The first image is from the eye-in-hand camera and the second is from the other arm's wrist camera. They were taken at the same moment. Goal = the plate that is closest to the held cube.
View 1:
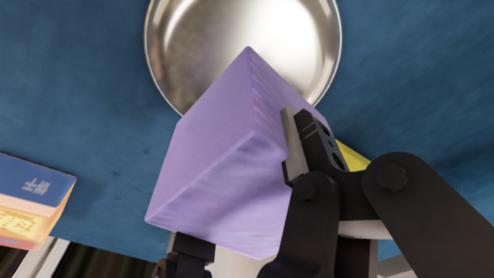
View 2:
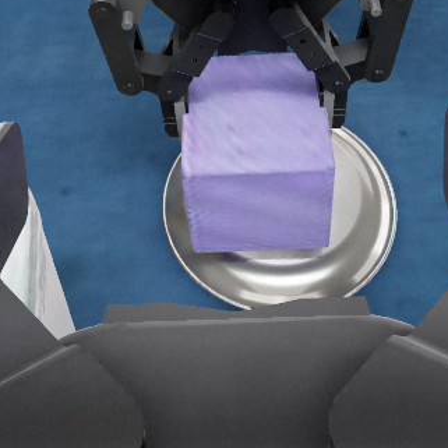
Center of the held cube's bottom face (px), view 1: (251, 120)
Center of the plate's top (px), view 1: (245, 73)
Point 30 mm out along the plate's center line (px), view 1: (246, 96)
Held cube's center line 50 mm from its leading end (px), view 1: (255, 180)
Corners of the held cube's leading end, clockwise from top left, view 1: (247, 43), (325, 118), (253, 168), (176, 122)
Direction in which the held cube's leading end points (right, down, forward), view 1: [-0.03, -0.67, 0.74]
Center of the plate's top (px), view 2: (278, 187)
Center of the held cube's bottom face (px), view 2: (257, 190)
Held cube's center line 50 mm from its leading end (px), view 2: (256, 134)
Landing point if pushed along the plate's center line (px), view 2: (257, 214)
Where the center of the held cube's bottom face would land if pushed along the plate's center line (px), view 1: (249, 100)
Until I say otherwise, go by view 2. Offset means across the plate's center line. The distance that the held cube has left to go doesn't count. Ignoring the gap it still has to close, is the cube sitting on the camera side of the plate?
Yes
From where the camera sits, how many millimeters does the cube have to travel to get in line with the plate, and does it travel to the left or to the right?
12.1 mm, to the right
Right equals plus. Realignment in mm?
12.1 mm
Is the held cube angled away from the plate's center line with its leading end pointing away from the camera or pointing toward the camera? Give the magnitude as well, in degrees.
0°
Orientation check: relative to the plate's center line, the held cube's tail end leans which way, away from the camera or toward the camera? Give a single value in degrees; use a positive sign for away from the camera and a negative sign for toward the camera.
0
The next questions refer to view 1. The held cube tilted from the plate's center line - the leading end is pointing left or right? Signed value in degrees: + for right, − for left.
1
